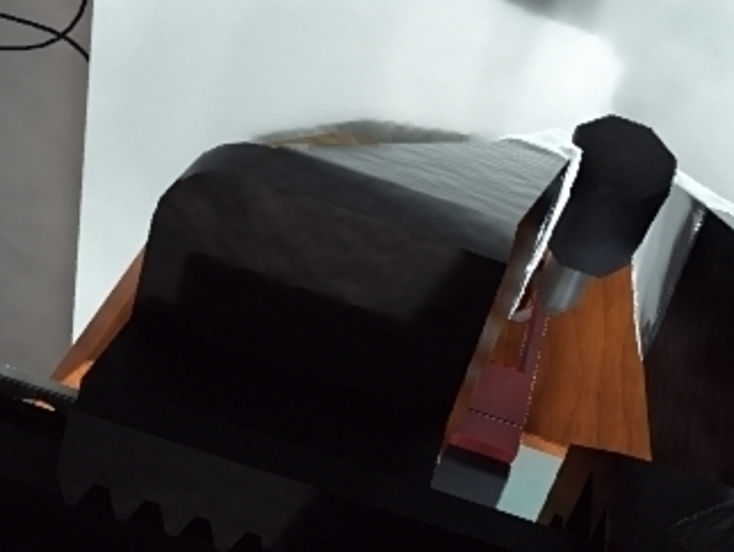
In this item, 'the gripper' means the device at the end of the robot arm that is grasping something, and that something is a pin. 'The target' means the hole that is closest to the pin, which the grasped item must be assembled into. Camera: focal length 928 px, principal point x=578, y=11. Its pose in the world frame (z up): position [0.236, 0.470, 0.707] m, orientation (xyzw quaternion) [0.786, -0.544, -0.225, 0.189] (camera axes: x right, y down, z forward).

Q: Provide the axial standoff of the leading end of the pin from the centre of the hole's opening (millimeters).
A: 9.1

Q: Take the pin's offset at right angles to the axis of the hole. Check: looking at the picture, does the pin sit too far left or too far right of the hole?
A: Too far right

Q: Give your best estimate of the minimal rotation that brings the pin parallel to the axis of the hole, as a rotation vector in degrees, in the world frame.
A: [0, 4, 0]

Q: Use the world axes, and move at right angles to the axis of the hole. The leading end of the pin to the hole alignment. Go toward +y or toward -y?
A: +y

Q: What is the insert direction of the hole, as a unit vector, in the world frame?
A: [-1.00, 0.00, 0.00]

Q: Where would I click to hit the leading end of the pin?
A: x=551, y=302

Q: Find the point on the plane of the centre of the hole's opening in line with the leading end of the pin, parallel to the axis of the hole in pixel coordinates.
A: x=537, y=331

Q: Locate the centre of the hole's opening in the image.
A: x=508, y=305

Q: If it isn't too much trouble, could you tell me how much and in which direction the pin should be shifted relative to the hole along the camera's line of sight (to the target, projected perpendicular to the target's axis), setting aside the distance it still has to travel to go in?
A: 2.5 mm away from the camera

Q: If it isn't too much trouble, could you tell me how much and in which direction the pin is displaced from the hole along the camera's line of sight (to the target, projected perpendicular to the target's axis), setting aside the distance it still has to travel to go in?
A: 2.5 mm toward the camera

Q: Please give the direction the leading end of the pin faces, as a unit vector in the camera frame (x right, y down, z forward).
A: [-0.29, 0.73, 0.62]

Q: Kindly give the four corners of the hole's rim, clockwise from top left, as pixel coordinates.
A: x=497, y=248, x=545, y=264, x=521, y=369, x=467, y=351

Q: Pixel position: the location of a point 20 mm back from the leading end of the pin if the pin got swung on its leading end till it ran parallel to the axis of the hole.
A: x=585, y=232

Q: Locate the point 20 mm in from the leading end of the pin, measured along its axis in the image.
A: x=583, y=239

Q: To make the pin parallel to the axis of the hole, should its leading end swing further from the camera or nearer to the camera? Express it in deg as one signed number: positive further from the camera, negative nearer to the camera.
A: -4
